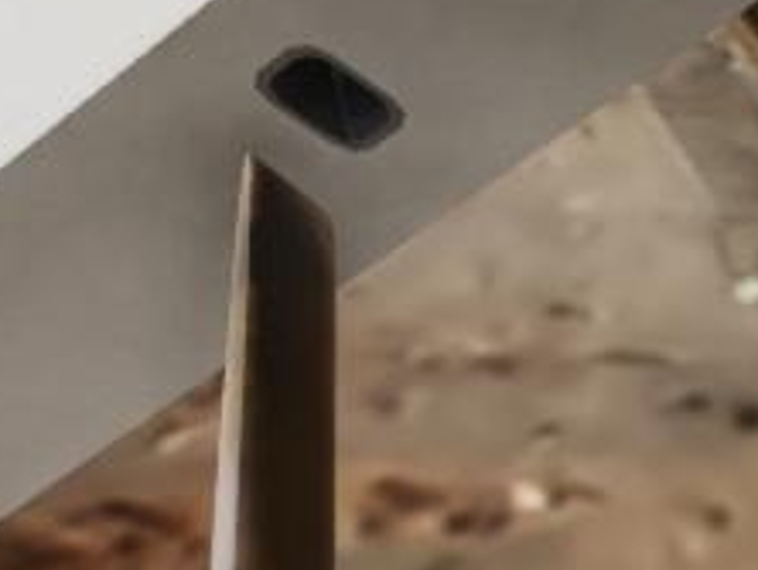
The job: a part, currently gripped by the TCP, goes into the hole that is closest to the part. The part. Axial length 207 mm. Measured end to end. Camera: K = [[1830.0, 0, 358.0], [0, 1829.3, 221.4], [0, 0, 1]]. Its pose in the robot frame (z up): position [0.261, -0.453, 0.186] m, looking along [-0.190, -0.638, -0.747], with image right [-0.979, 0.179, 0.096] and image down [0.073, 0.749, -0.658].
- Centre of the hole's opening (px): (331, 100)
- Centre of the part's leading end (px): (290, 187)
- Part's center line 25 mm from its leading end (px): (277, 487)
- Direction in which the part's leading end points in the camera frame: [0.01, -0.75, 0.66]
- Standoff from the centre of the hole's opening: 8.0 mm
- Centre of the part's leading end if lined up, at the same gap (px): (350, 179)
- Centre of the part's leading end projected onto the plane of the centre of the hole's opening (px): (273, 106)
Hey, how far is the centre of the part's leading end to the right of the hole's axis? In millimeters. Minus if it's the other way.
-4.3
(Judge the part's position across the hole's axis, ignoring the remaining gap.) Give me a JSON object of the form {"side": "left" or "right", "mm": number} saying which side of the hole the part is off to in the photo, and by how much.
{"side": "left", "mm": 4.3}
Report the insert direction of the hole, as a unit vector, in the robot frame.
[0.00, -1.00, 0.00]
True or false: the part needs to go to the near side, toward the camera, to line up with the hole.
False
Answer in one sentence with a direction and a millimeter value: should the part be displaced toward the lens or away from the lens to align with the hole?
It should be displaced 0.6 mm away from the lens.
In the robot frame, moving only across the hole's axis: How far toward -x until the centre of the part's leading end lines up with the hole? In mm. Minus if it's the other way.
4.3
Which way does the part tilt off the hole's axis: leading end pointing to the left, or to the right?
Right
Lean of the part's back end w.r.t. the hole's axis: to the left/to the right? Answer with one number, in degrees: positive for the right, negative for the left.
-10
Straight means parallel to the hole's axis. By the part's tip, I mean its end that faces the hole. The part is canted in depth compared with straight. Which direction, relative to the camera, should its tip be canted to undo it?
Toward the camera
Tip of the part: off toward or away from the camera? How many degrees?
Away, 2°
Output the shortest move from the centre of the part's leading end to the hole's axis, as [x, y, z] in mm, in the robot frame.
[-4.3, 0.0, 0.3]
